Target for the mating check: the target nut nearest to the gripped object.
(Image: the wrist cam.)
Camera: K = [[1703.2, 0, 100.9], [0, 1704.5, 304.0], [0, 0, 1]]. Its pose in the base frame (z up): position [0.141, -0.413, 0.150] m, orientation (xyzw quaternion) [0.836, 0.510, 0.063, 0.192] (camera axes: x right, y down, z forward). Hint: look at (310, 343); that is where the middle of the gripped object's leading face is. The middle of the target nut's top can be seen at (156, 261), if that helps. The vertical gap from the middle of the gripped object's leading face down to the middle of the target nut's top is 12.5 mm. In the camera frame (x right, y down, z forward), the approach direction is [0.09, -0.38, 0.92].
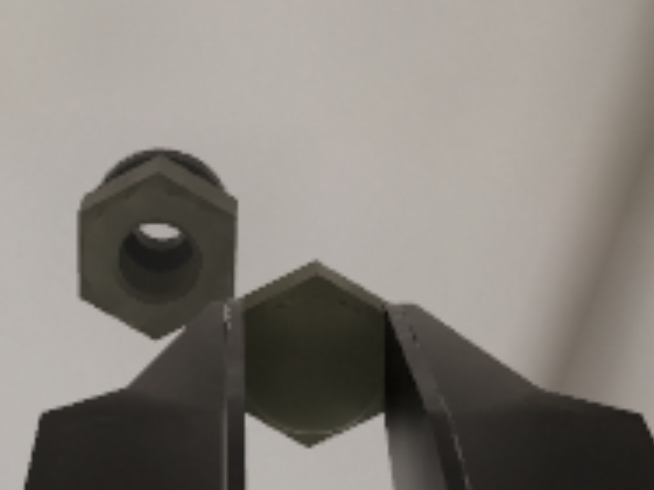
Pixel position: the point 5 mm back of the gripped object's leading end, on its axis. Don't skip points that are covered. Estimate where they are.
(313, 368)
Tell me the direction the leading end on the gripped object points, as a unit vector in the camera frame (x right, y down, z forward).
[0.07, -0.36, 0.93]
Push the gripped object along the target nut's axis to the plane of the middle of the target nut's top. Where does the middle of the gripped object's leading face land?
(307, 285)
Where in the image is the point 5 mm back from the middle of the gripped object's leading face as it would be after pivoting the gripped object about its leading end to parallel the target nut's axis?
(312, 369)
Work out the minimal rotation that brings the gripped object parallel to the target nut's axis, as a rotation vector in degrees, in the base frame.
[2, 1, 0]
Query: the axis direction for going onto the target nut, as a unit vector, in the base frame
[0.00, 0.00, -1.00]
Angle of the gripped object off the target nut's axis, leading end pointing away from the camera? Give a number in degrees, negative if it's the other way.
1
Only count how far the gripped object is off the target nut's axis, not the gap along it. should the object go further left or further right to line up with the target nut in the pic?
further left
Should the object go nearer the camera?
Yes
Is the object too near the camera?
No
